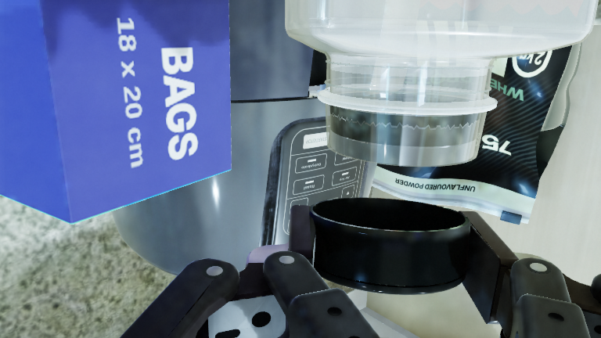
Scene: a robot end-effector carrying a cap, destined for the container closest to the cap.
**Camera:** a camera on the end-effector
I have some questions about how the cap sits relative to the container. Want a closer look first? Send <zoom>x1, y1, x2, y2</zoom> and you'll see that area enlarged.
<zoom>250, 30, 530, 310</zoom>
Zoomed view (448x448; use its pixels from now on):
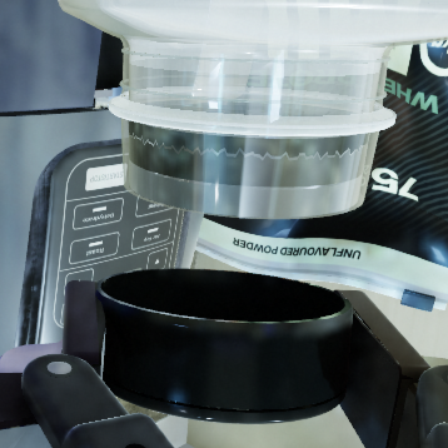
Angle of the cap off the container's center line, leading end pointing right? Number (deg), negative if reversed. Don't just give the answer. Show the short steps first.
Leading end at x=219, y=291
10 mm back along its center line: x=216, y=336
If it were straight, that would be at x=216, y=333
The difference has a component of 0.8 px right
At about 4.65 px/mm, that's 0.8 / 4.65 = 0.2 mm
Its back end leans asin(0.2 / 10) = 1° that way, so its leading end points left
Answer: -1
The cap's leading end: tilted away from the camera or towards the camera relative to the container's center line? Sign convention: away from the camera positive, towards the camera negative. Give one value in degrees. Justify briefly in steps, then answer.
Leading end at x=219, y=291
10 mm back along its center line: x=216, y=336
If it were straight, that would be at x=216, y=333
The difference has a component of 3.0 px towards the camera
At about 1.88 px/mm, that's 3.0 / 1.88 = 1.6 mm
Its back end leans asin(1.6 / 10) = 9° that way, so its leading end points away from the camera
Answer: 9
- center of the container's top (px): x=240, y=187
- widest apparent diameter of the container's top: 241 px
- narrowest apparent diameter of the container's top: 53 px
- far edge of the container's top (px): x=241, y=165
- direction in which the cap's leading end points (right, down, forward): [0.04, -0.99, -0.12]
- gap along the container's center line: 23.1 mm
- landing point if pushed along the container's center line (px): x=227, y=187
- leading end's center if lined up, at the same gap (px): x=231, y=291
